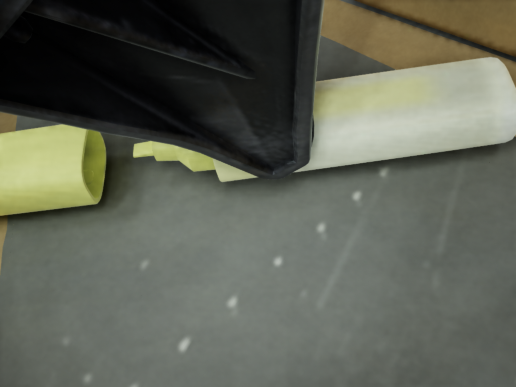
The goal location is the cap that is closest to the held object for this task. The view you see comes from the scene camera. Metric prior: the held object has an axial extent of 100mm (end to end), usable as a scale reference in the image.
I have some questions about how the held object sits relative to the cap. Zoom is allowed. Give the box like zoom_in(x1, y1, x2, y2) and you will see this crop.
zoom_in(30, 70, 180, 220)
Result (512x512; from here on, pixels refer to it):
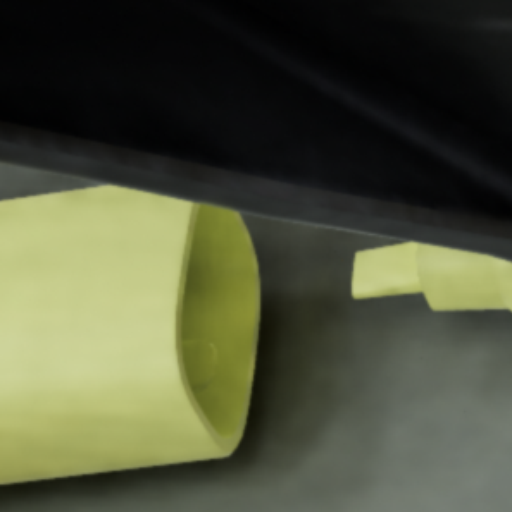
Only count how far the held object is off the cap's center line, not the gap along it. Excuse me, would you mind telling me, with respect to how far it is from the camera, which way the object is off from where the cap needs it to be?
Too near the camera
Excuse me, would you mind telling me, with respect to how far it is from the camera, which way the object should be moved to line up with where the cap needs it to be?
Farther from the camera
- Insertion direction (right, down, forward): [-0.99, 0.13, 0.08]
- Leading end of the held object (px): (355, 275)
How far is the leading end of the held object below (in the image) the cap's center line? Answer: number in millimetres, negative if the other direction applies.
-1.5
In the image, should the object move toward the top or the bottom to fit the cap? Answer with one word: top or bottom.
bottom
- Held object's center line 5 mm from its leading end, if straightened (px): (416, 267)
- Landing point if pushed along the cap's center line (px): (213, 294)
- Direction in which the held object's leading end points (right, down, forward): [-0.99, 0.13, 0.10]
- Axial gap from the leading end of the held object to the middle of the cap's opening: 11.8 mm
